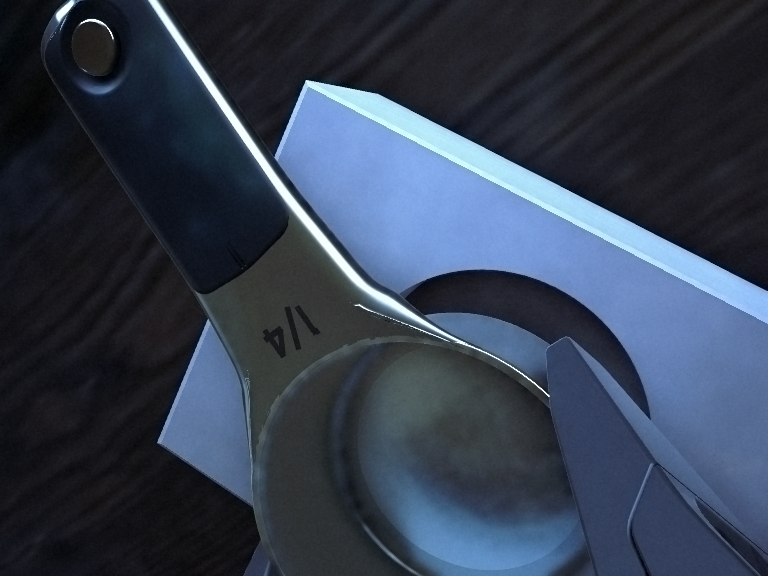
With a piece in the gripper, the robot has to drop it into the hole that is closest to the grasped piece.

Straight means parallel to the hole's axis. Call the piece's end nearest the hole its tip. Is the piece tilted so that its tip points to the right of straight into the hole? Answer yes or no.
yes

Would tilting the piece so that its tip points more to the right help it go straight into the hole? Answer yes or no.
no

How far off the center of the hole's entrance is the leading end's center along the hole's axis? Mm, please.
3 mm

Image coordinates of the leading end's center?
(468, 456)

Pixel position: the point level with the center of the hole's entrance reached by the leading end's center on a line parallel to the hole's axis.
(472, 451)

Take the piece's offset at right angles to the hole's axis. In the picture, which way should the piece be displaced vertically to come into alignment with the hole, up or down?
Up

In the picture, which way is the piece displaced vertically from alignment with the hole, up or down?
Down

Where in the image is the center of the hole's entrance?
(485, 426)

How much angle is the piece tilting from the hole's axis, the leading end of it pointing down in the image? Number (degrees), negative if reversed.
-3

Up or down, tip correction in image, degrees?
Down 3°
